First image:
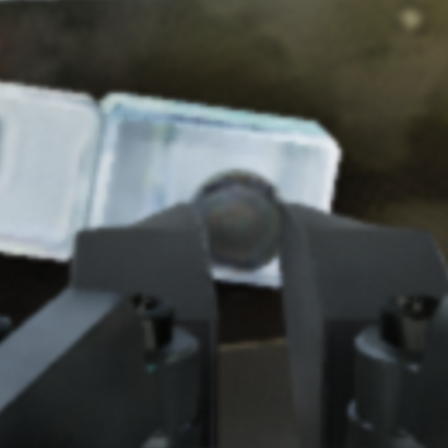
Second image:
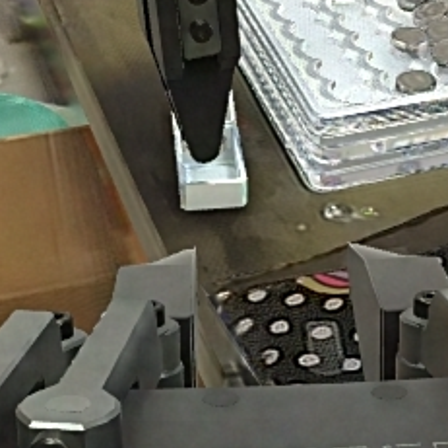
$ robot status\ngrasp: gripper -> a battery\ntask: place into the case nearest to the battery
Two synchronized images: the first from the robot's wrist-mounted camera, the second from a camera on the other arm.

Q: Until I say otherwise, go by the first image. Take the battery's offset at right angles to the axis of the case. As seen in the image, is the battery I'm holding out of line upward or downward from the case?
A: downward

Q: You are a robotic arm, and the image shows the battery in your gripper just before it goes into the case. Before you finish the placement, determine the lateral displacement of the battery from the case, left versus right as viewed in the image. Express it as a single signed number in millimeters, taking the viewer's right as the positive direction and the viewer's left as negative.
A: +2 mm

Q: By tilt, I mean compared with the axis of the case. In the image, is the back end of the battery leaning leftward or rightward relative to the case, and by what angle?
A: Leftward, 8°

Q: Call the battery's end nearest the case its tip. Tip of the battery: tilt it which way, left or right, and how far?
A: 8° to the left
